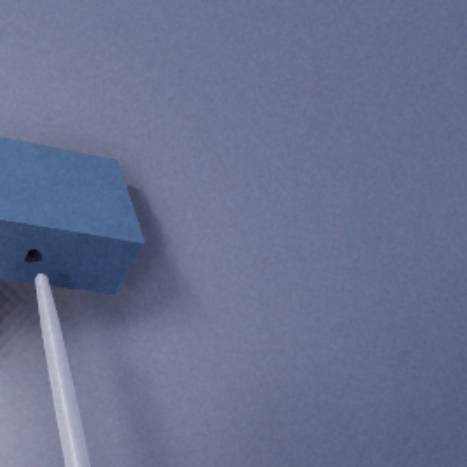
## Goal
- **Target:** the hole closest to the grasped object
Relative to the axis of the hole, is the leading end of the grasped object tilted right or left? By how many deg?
Left, 1°
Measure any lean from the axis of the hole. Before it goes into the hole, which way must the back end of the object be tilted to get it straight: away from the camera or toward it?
The back end must be tilted 11° toward the camera.
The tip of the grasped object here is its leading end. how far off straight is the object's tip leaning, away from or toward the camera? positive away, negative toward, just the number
-11°
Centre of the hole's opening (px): [35, 256]
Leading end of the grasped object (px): [40, 277]
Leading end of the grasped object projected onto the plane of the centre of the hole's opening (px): [36, 254]
